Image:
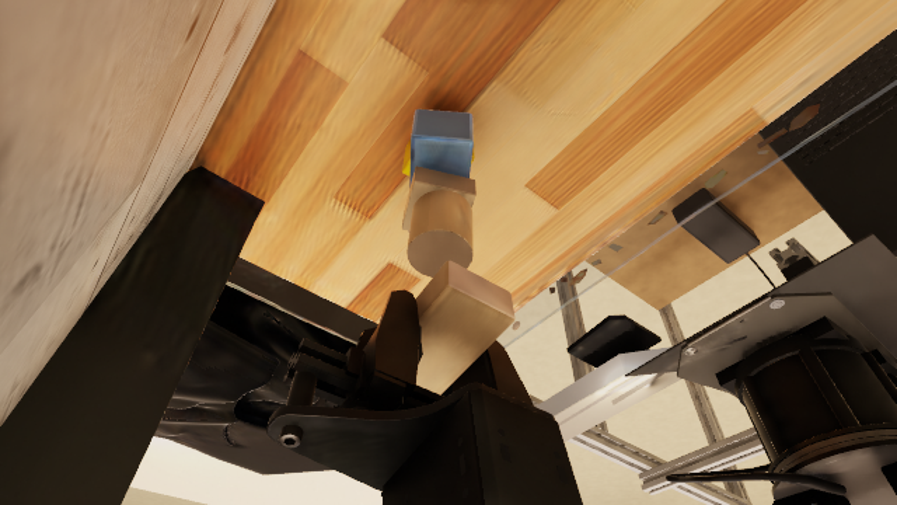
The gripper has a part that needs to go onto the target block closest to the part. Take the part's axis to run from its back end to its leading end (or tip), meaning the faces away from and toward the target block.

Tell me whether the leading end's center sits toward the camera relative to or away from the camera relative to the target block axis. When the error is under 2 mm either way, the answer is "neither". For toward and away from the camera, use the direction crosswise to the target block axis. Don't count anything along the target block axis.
Away

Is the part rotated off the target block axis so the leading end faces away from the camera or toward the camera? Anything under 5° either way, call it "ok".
Away

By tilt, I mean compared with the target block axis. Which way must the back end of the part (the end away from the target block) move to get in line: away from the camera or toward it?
Away from the camera

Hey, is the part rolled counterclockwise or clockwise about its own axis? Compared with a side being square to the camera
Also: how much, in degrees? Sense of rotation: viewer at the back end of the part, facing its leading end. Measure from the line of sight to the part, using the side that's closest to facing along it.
31° clockwise

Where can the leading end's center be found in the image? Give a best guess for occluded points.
(435, 326)

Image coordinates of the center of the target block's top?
(439, 255)

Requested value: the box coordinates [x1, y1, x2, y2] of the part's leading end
[365, 256, 513, 383]

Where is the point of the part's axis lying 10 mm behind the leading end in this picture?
(434, 345)

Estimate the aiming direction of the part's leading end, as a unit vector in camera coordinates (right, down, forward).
[0.00, -0.58, 0.81]

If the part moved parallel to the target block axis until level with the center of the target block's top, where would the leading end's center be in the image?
(438, 262)
